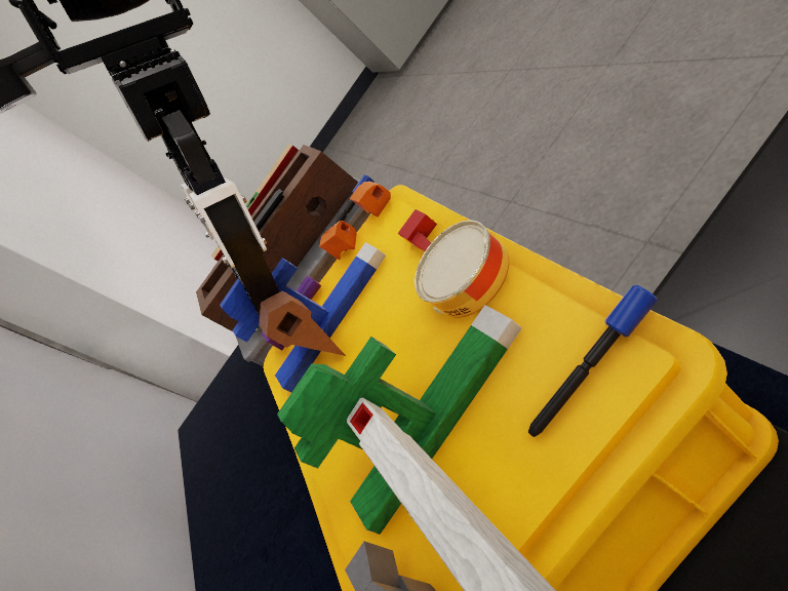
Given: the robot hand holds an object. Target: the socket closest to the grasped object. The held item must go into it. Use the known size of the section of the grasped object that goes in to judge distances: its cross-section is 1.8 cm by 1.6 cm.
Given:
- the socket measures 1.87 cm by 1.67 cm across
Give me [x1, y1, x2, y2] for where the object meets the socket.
[190, 300, 400, 510]
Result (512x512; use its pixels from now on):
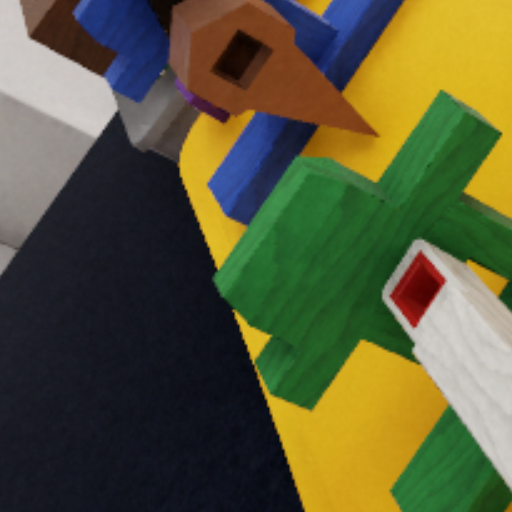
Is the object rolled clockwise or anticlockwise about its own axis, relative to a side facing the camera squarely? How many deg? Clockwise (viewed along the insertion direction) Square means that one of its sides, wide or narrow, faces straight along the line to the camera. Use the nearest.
18° anticlockwise
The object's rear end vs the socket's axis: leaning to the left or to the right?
Left
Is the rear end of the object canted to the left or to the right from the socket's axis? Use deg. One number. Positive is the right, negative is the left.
-4
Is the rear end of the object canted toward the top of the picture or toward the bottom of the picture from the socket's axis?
Up
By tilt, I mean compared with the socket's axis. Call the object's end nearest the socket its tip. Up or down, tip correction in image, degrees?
Up 7°
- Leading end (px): [418, 274]
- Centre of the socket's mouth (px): [242, 60]
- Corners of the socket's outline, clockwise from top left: [238, 29], [274, 49], [246, 91], [209, 71]
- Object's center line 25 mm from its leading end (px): [451, 314]
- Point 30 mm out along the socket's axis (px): [265, 89]
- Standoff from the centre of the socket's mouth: 167.0 mm
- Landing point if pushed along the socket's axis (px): [243, 59]
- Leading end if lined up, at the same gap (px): [417, 275]
